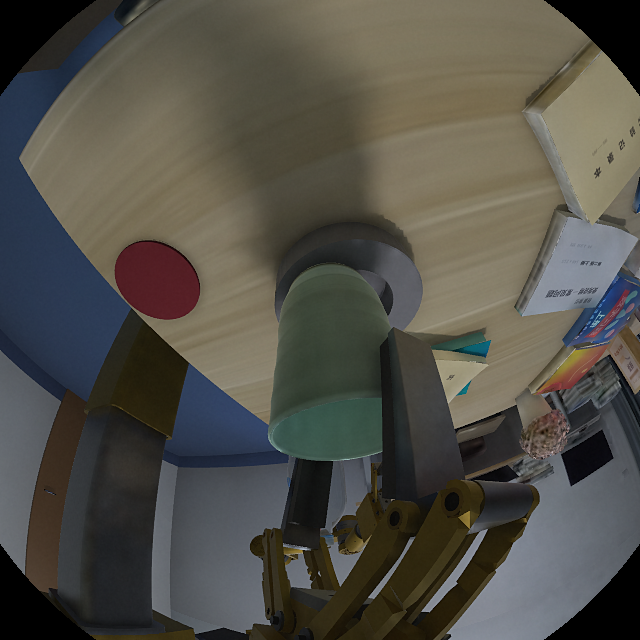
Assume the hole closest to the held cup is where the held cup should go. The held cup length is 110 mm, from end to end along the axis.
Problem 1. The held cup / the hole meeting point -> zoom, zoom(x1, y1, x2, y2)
zoom(170, 120, 540, 490)
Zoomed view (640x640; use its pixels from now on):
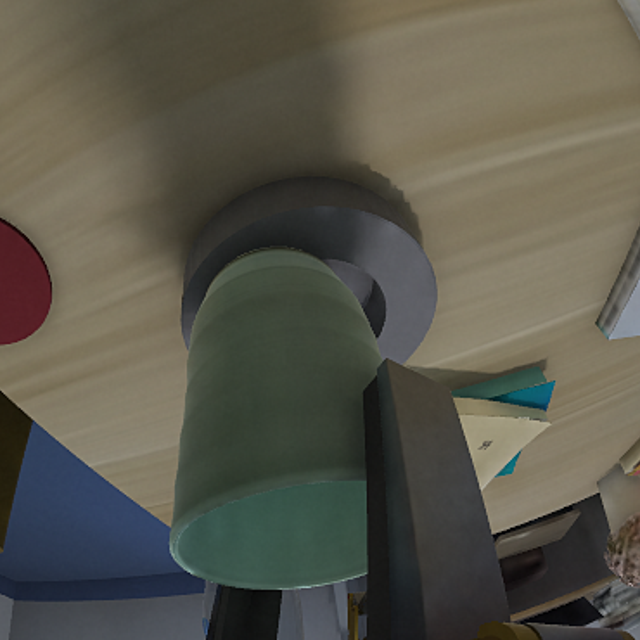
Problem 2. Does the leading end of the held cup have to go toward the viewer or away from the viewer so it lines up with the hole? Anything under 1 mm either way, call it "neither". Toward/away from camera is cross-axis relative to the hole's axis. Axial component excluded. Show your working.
Leading end at (273, 305), hole at (313, 324)
Gap along the axis ≈ 5.1 mm
Pushed straight in, it lands at (272, 298)
Its miss has a component of 33.4 px toward the viewer
Scale that way ≈ 1.63 px/mm
Offset = 33.4 / 1.63 = 20.5 mm
Final answer: Away
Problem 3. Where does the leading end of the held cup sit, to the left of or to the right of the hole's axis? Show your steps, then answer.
Leading end at (273, 305), hole at (313, 324)
Gap along the axis ≈ 5.1 mm
Pushed straight in, it lands at (272, 298)
Its miss has a component of 34.8 px to the left
Scale that way ≈ 2.17 px/mm
Offset = 34.8 / 2.17 = 16.0 mm
Final answer: Left
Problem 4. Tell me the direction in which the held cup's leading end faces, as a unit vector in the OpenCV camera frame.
[-0.06, -0.69, 0.72]
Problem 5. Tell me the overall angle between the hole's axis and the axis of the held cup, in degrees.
1
